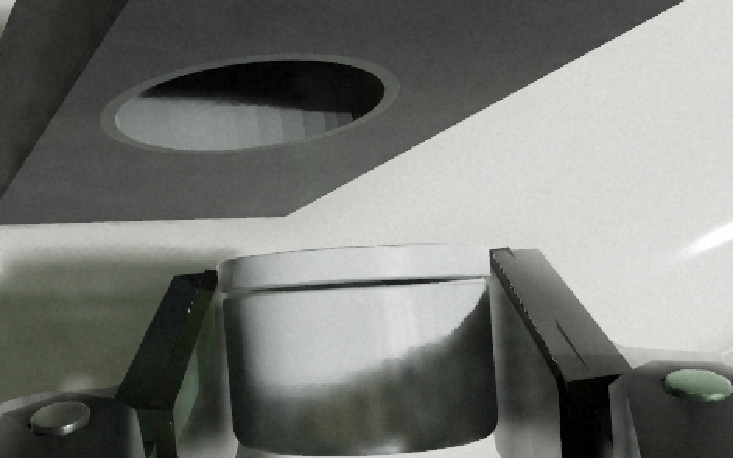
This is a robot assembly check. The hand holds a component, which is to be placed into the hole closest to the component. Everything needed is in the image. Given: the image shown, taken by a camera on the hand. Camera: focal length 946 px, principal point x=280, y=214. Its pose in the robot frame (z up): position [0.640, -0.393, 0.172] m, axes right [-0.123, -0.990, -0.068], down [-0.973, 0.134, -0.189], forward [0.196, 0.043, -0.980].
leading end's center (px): x=351, y=255
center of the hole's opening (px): x=250, y=111
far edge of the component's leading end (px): x=347, y=262
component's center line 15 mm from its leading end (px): x=359, y=388
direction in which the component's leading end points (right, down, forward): [-0.06, -0.99, 0.11]
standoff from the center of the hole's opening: 18.8 mm
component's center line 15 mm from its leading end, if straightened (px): x=369, y=387
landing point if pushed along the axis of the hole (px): x=329, y=99
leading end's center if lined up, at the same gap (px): x=270, y=266
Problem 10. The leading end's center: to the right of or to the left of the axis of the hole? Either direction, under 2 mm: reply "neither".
right
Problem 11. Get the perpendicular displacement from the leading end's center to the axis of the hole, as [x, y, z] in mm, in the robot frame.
[0.0, 9.4, -0.2]
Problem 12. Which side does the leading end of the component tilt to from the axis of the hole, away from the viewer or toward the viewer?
toward
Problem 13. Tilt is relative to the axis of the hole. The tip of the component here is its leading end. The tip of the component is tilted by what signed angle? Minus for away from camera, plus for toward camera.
+5°
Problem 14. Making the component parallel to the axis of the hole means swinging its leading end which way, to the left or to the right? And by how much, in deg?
4° left
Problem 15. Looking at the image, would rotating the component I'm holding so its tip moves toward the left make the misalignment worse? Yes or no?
No
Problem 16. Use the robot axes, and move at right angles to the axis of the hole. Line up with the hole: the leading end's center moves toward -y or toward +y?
+y
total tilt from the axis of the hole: 7°
